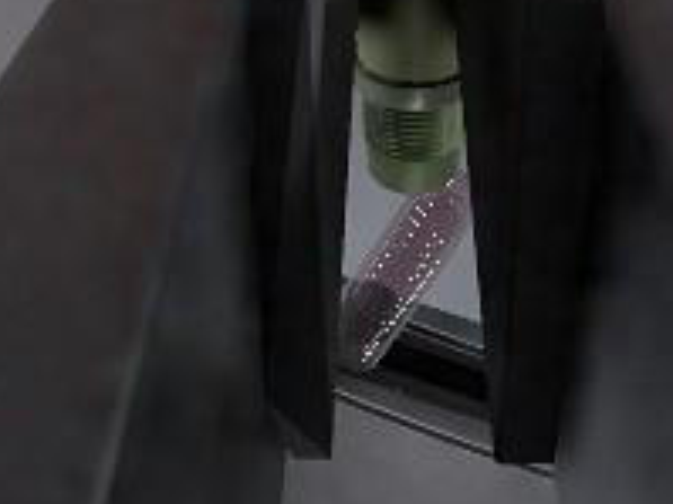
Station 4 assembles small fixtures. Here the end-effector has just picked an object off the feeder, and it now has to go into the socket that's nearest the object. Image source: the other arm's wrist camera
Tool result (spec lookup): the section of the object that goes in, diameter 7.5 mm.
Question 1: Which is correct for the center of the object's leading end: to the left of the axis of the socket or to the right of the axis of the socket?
right
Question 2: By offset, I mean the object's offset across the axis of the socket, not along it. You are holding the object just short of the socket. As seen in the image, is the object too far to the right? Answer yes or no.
Yes
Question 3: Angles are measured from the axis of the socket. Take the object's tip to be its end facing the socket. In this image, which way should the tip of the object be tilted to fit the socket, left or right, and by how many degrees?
Left, 24 degrees
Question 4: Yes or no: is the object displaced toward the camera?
No
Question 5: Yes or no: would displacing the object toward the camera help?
Yes
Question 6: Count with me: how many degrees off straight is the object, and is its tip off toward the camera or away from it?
4 degrees, toward the camera.
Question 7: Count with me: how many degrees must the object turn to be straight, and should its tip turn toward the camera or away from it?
4 degrees, away from the camera.
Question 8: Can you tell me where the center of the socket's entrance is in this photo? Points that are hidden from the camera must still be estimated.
[413, 169]
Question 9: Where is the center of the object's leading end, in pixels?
[455, 185]
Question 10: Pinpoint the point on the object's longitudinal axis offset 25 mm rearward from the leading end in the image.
[357, 330]
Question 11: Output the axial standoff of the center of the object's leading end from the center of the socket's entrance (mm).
5.6 mm
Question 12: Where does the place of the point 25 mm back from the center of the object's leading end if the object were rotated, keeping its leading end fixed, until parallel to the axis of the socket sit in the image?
[450, 356]
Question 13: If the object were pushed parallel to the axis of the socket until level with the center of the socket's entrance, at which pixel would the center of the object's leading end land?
[456, 139]
